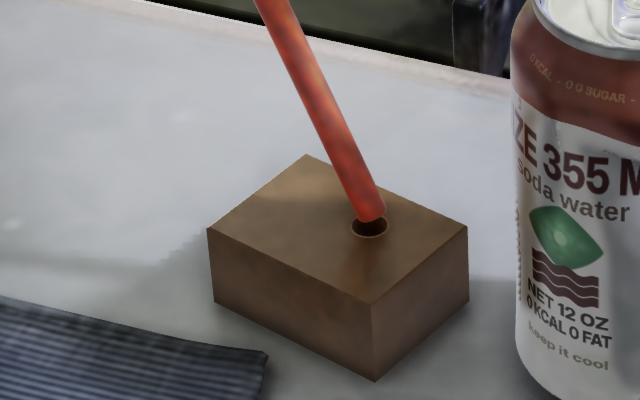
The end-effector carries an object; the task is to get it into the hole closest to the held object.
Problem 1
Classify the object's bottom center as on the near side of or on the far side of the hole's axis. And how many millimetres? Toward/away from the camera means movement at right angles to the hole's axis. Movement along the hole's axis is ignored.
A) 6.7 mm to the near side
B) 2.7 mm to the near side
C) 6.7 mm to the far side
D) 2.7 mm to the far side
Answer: D

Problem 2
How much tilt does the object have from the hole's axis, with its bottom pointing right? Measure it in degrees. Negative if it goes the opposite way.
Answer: 20

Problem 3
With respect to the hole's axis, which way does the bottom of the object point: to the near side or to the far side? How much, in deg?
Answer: Near side, 13°

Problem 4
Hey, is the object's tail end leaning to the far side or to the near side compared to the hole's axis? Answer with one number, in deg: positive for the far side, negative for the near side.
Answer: 13
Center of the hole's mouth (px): [369, 225]
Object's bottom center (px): [373, 214]
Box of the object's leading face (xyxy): [359, 206, 387, 223]
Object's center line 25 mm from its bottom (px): [337, 140]
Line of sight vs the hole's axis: 52°
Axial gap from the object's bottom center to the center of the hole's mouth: 1.7 mm
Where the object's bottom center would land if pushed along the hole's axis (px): [373, 219]
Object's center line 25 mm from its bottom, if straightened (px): [369, 143]
